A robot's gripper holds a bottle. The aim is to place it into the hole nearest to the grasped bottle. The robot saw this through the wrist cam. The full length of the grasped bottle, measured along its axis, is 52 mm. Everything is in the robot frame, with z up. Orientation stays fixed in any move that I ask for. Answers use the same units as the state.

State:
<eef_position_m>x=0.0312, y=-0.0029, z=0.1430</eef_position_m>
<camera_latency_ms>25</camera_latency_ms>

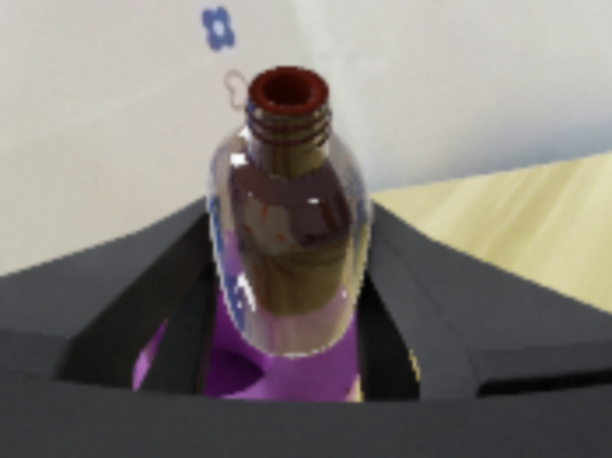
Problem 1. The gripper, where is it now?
x=0.0312, y=-0.0029, z=0.1430
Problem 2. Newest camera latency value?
25 ms
